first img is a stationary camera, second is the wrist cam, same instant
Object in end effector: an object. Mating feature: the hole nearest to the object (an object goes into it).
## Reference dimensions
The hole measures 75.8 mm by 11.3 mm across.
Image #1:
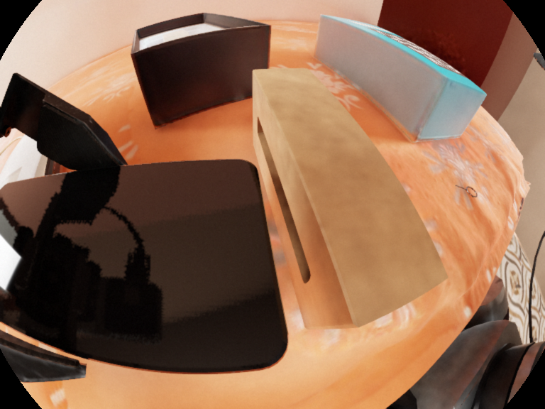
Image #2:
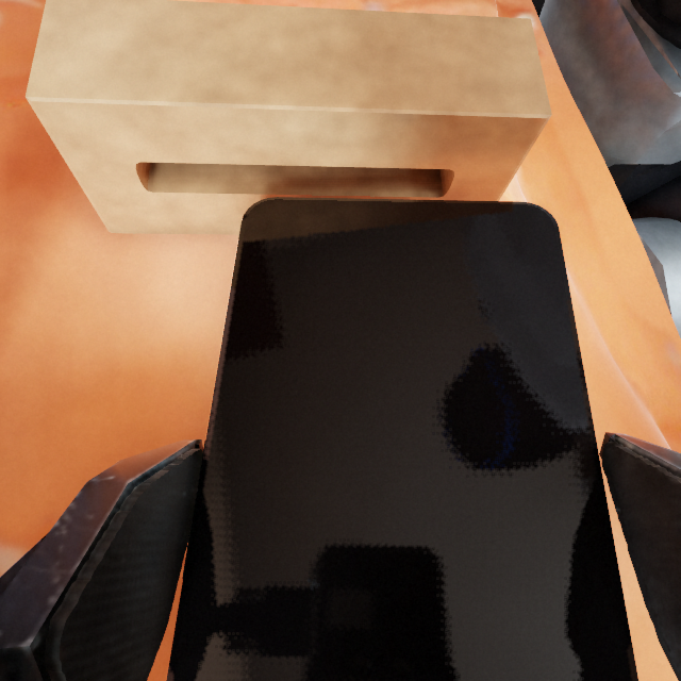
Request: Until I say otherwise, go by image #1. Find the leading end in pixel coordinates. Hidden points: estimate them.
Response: [269, 241]
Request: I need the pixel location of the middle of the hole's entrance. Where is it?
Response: [276, 182]
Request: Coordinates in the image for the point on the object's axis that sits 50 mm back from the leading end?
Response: [117, 246]
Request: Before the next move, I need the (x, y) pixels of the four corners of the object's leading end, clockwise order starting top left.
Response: [258, 162], [294, 351], [287, 352], [256, 177]
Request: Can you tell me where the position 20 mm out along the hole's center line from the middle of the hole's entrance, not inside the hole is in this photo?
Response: [223, 191]
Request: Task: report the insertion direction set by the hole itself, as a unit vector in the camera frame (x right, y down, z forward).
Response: [0.97, -0.17, 0.17]
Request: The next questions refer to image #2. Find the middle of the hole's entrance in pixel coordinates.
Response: [299, 181]
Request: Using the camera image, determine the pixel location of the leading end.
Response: [396, 207]
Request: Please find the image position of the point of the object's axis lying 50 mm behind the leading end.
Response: [397, 406]
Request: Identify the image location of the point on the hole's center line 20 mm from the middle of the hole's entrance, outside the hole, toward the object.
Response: [300, 253]
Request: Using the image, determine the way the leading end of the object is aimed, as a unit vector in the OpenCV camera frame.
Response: [0.05, -0.90, 0.44]
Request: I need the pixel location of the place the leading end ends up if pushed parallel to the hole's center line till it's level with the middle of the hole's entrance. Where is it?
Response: [394, 179]
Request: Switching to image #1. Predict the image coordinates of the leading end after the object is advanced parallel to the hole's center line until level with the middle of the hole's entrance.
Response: [295, 236]
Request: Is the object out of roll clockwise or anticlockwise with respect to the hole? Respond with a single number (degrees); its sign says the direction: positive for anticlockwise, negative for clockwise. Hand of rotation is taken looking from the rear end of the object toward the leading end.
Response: 6
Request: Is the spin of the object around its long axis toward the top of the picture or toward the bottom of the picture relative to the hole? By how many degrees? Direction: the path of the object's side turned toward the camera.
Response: up, 6°
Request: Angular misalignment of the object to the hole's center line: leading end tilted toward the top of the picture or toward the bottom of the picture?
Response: down
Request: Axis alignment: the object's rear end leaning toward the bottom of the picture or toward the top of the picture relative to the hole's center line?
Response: up
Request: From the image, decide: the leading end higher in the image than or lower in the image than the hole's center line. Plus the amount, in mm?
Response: lower, 19.3 mm
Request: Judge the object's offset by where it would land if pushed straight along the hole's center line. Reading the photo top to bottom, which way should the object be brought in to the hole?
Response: Toward the top
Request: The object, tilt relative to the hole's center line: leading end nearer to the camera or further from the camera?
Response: further
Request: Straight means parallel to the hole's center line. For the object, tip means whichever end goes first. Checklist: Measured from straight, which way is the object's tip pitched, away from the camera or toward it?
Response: The tip is pitched 2° away from the camera.
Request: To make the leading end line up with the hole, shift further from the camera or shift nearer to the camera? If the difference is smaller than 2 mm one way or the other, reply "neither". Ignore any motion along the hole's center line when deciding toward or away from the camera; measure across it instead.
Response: further
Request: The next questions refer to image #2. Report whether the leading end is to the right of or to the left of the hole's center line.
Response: right
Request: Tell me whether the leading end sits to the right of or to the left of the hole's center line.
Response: right
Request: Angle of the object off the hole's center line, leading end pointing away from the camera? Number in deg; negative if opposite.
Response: 6
